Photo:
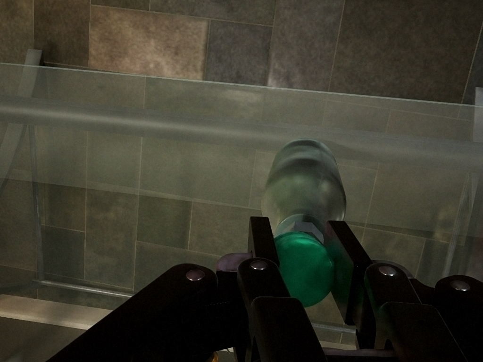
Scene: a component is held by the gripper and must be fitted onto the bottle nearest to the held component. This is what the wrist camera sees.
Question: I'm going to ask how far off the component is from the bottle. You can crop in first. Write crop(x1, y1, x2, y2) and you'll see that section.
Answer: crop(220, 170, 380, 330)
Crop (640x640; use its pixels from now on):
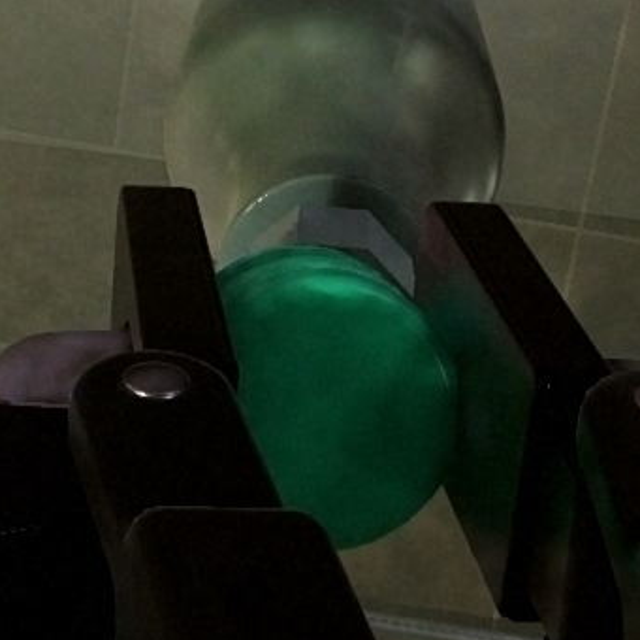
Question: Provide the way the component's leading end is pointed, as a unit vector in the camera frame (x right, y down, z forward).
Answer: [-0.07, -0.08, 0.99]
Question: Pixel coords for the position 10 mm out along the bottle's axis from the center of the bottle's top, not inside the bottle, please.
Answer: (324, 366)
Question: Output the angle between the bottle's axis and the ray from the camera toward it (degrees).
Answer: 24°
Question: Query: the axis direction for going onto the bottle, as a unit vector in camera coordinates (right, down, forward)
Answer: [0.15, -0.26, 0.96]
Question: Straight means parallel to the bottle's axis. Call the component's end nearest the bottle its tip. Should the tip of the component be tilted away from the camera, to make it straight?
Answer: No
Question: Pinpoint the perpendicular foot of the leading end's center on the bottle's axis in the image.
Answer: (322, 416)
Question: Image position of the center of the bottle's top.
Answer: (325, 327)
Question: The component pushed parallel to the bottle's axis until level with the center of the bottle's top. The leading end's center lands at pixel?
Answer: (300, 287)
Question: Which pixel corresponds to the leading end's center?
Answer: (294, 372)
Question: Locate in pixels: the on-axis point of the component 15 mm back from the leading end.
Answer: (326, 417)
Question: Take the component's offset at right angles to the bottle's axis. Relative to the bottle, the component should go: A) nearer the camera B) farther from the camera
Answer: B
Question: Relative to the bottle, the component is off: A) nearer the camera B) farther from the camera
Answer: A
